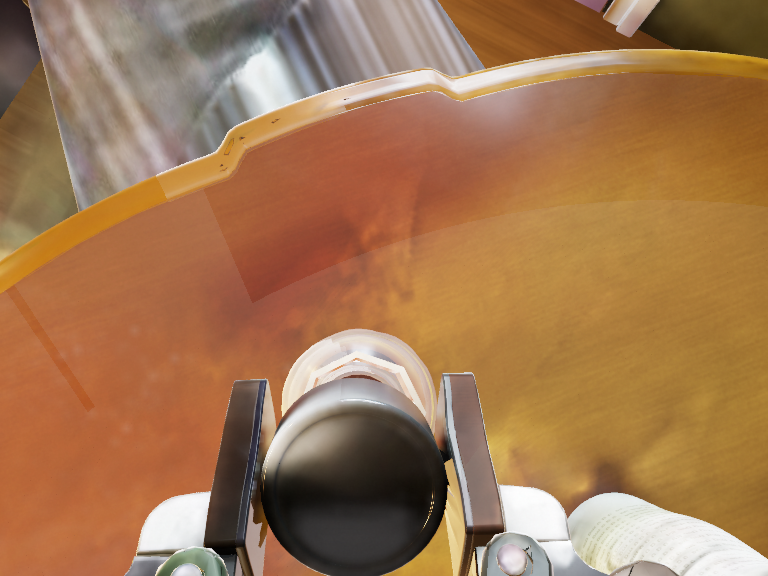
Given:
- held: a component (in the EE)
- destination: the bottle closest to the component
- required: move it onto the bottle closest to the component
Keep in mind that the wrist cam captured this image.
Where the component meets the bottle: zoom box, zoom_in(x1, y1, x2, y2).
zoom_in(190, 266, 500, 576)
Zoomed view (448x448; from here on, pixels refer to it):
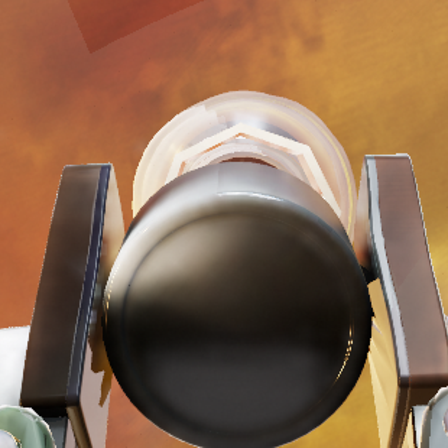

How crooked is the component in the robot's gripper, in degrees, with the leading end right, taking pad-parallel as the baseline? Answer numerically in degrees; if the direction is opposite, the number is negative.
-1

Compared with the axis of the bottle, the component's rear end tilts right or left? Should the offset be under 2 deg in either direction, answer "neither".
neither

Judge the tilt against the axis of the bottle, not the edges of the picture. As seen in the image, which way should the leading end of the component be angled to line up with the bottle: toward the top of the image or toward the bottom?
bottom

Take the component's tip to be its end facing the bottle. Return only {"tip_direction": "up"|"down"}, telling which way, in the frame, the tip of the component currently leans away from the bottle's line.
{"tip_direction": "up"}

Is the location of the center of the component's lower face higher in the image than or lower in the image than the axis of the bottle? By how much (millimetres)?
8.0 mm lower

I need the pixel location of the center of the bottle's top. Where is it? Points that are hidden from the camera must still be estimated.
(245, 218)

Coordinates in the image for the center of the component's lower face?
(236, 276)

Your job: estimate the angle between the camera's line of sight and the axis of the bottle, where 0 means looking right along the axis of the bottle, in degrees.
3

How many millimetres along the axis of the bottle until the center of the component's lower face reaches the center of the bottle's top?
Unclear when looking along the axis: probably 0 to 10 mm. A look from the side would help.

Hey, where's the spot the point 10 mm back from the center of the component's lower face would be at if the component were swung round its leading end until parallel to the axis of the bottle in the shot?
(236, 283)

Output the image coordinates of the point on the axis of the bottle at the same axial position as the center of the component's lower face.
(245, 220)

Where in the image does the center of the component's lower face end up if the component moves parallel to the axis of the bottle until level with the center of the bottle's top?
(236, 270)

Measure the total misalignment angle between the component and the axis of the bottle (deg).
15
